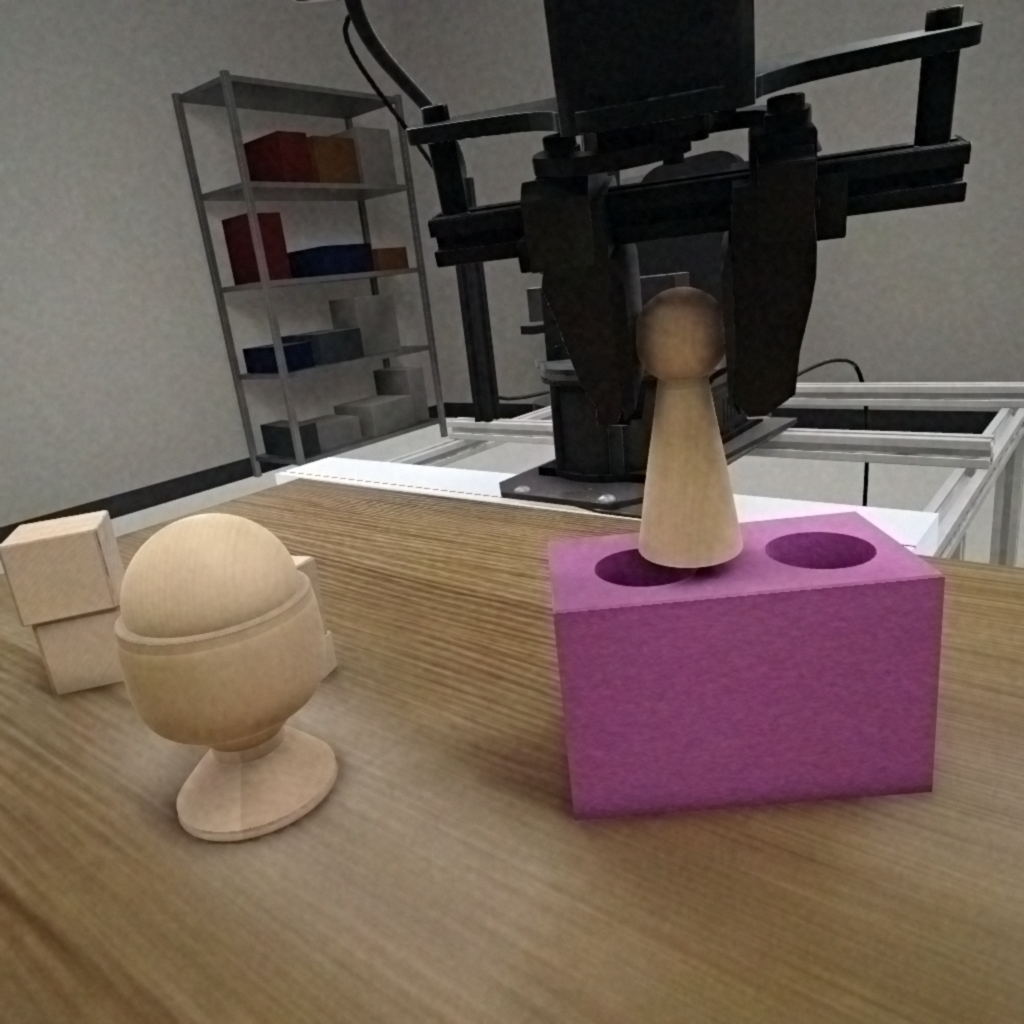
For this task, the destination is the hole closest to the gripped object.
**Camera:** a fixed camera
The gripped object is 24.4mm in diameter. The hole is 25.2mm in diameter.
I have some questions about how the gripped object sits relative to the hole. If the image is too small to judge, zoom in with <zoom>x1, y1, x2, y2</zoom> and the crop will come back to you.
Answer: <zoom>460, 230, 980, 750</zoom>
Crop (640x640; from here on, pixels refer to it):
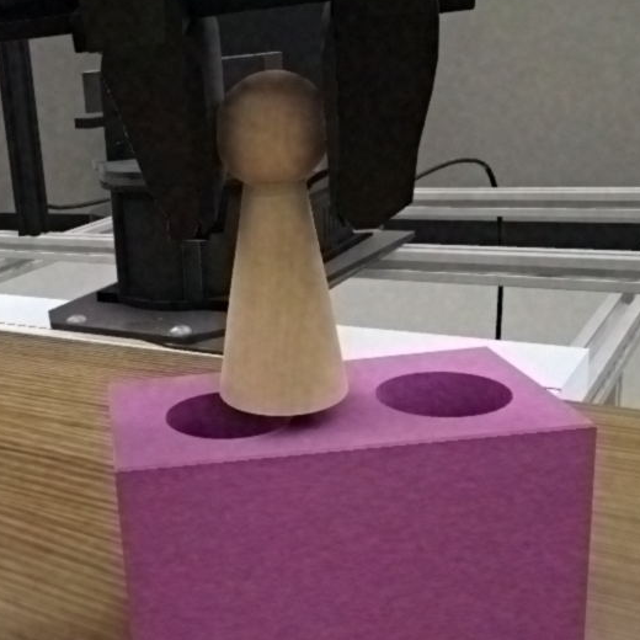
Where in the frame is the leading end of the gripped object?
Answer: [283, 390]
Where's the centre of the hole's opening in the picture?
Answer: [228, 413]
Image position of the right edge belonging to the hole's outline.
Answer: [294, 411]
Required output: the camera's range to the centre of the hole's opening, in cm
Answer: 19.1 cm
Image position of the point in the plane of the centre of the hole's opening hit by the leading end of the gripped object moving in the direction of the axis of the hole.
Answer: [284, 412]
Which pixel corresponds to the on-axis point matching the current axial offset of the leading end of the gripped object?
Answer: [227, 391]
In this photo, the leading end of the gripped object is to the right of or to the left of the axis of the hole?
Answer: Right
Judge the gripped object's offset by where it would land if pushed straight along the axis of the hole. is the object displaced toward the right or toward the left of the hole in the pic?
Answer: toward the right
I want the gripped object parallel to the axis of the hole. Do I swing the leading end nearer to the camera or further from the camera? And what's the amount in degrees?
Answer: Nearer, 2.7°
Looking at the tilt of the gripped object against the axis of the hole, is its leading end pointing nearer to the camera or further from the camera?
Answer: Further
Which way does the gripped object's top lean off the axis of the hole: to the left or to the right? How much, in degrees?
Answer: 0.0°
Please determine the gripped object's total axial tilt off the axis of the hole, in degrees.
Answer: 2.7°
